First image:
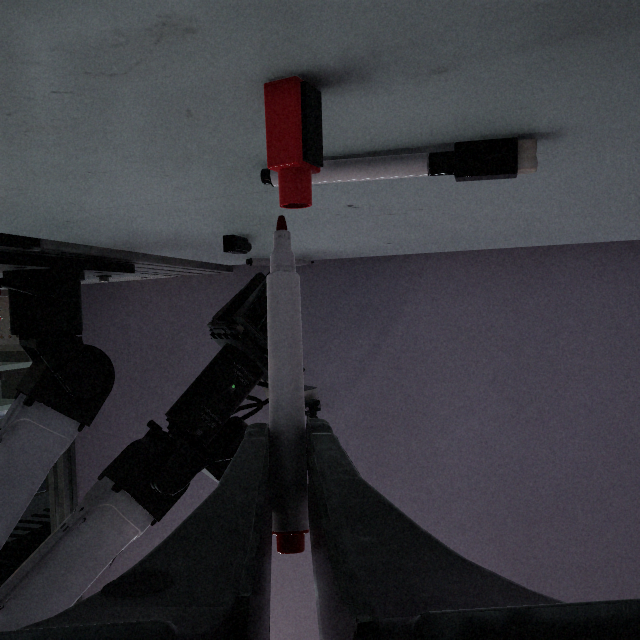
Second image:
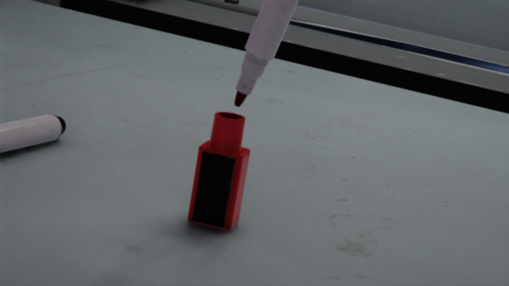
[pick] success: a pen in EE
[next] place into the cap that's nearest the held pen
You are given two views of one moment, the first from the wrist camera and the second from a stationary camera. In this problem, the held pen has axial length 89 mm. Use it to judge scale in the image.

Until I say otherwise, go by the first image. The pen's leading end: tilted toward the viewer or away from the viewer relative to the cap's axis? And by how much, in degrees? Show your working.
If it were straight, the pen would be seen about 81° from end-on
It's seen about 64° from end-on
Its back end leans 81 - 64 = 17° toward the viewer, so its leading end points away from the viewer
Final answer: Away, 17 degrees
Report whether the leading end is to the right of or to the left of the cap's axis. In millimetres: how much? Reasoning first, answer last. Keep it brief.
Leading end at (281, 216), cap at (295, 205)
Gap along the axis ≈ 2.4 mm
Pushed straight in, it lands at (281, 207)
Its miss has a component of 14.9 px to the left
Scale that way ≈ 3.55 px/mm
Offset = 14.9 / 3.55 = 4.2 mm
Final answer: Left, 4.2 mm
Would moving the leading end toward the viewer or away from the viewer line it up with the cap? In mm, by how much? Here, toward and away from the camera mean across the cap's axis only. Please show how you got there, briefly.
The first image: leading end at (281, 216), cap at (295, 205)
The second image: leading end at (236, 105), cap at (230, 115)
Let g be the gap along the axis, d the offset away from the first image's camera, and s the offset to the right in the first image
s ≈ -4.2 mm
In the first image it looks 2.7 mm out along the axis: 0.98 g + 0.18 d = 2.7
In the second image it looks 1.5 mm across the axis (right is positive): -0.74 d - 0.67 s = 1.5
Solving: g = 2.4 mm, d = 1.8 mm
Final answer: Toward, 1.8 mm
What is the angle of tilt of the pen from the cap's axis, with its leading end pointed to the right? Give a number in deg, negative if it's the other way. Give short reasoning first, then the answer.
Leading end at (281, 216)
50 mm back along its center line: (286, 391)
If it were straight, that would be at (288, 392)
The difference has a component of 0.7 px to the left
At about 3.68 px/mm, that's 0.7 / 3.68 = 0.2 mm
Its back end leans asin(0.2 / 50) = 0° that way
Final answer: 0
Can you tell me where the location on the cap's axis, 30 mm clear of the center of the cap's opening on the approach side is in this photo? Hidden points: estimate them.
(299, 312)
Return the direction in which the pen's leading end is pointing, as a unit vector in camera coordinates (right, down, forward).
[-0.05, -0.96, 0.27]
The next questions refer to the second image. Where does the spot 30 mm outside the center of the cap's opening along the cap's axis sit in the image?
(246, 16)
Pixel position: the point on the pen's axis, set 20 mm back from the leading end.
(261, 47)
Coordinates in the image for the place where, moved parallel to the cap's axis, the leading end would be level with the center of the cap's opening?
(235, 113)
